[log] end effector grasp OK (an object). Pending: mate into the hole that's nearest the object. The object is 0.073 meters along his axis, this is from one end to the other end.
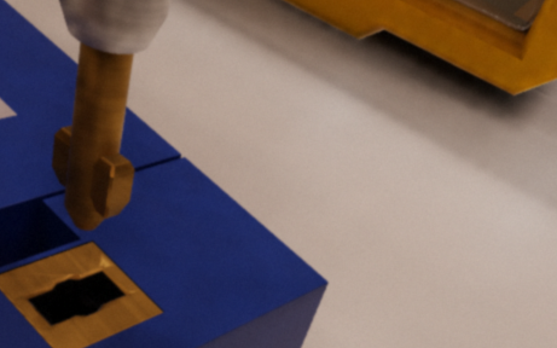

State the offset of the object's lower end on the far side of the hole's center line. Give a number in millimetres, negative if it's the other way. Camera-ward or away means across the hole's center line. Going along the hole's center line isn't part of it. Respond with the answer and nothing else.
-0.5

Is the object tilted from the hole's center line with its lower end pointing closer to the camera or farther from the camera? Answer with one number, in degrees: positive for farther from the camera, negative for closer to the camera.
-5.1

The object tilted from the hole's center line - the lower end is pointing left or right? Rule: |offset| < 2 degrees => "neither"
neither

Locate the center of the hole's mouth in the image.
[77, 294]

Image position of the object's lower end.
[85, 225]

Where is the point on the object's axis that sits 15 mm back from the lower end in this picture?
[98, 120]

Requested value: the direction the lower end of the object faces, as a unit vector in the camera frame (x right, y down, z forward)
[-0.25, 0.71, 0.66]

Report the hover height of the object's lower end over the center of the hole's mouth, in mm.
13.2

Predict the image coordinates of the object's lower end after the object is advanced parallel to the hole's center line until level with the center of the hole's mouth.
[77, 297]

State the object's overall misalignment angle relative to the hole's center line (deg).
5.2
